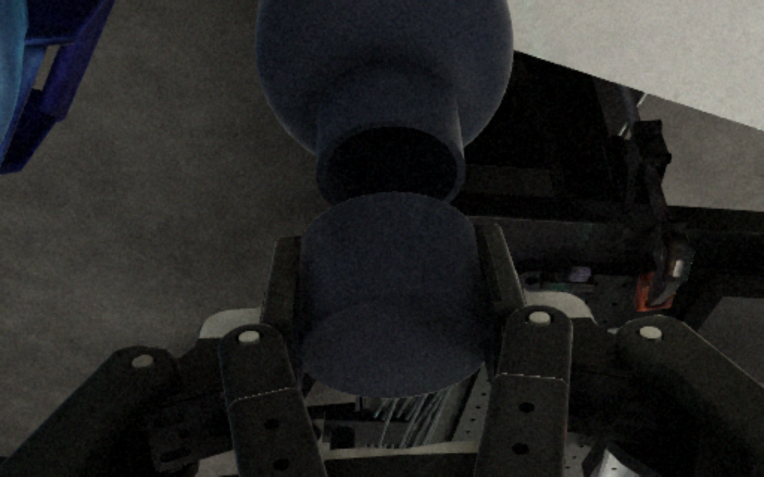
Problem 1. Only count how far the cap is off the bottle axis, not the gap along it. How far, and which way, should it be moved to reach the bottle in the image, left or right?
1.4 mm right
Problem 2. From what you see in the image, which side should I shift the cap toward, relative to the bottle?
The right
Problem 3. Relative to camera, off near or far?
Far
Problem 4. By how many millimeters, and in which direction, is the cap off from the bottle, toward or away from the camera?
6.7 mm away from the camera
